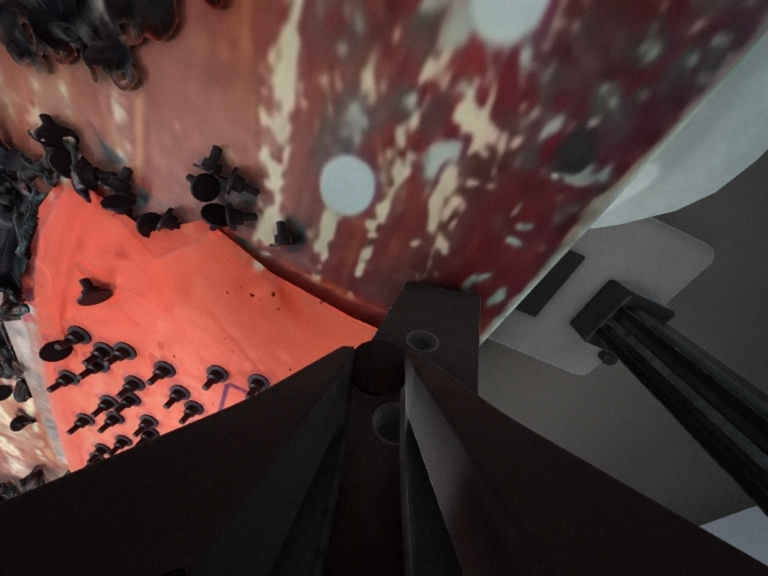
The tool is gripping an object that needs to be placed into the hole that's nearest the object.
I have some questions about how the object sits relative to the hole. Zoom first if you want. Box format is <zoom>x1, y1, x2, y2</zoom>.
<zoom>280, 360, 430, 510</zoom>
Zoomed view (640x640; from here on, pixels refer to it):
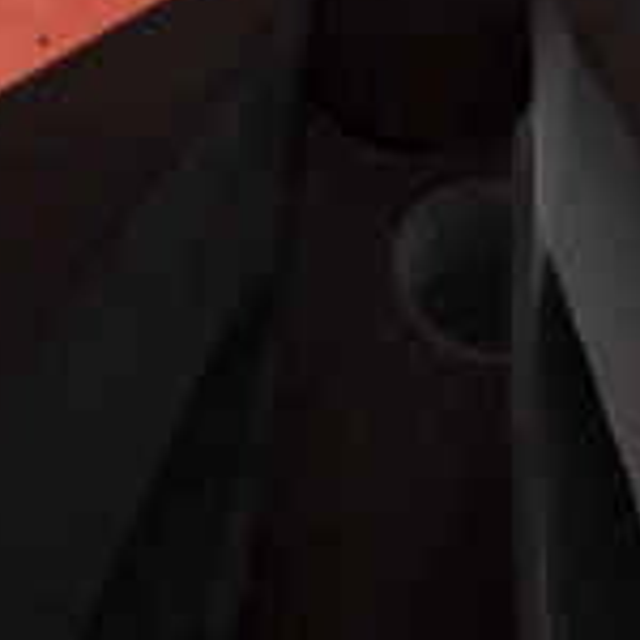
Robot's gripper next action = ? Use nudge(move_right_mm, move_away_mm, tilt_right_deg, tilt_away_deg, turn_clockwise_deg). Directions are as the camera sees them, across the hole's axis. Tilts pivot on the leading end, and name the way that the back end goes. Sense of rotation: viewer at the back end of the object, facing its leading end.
nudge(5.8, -1.2, -1, 12, 0)
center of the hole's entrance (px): [492, 264]
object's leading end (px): [410, 143]
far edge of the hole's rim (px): [497, 187]
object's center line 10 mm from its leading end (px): [419, 49]
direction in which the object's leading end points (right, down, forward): [-0.07, 0.77, 0.64]
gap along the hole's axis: 8 mm
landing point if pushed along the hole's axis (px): [403, 235]
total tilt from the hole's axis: 12°
